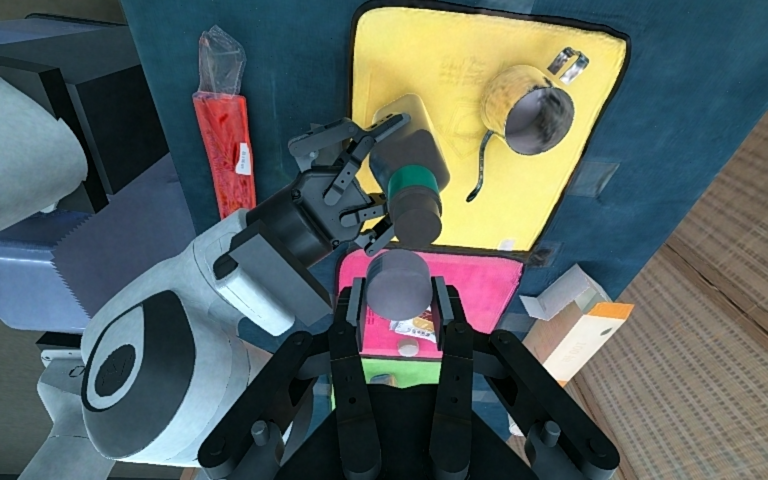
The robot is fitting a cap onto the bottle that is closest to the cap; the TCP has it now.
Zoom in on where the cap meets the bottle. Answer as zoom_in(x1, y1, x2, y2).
zoom_in(320, 140, 490, 310)
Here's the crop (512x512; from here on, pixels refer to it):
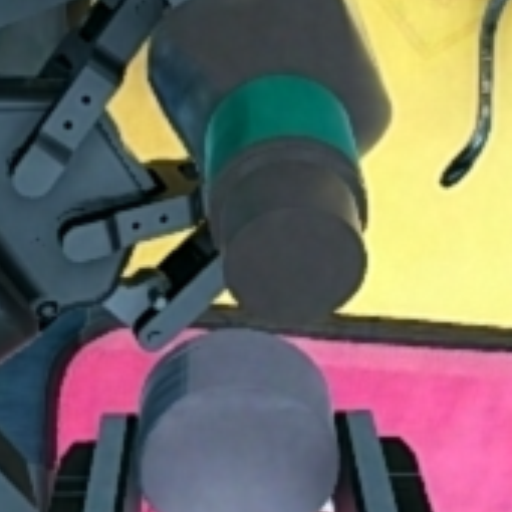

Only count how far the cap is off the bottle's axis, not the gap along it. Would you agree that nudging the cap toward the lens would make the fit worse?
No

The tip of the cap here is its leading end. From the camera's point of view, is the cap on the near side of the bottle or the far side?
The far side.

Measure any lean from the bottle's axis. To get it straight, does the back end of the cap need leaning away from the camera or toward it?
Away from the camera

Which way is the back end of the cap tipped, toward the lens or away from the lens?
Toward the lens

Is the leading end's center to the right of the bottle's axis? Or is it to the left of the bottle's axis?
left

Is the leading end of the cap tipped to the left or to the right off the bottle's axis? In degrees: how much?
0°
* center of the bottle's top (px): (294, 268)
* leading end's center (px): (234, 408)
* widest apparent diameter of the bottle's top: 146 px
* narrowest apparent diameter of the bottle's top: 116 px
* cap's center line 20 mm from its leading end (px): (237, 473)
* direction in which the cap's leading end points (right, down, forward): [0.01, -0.51, 0.86]
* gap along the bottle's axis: 27.8 mm
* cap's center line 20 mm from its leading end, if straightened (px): (239, 483)
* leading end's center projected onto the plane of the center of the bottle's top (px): (229, 322)
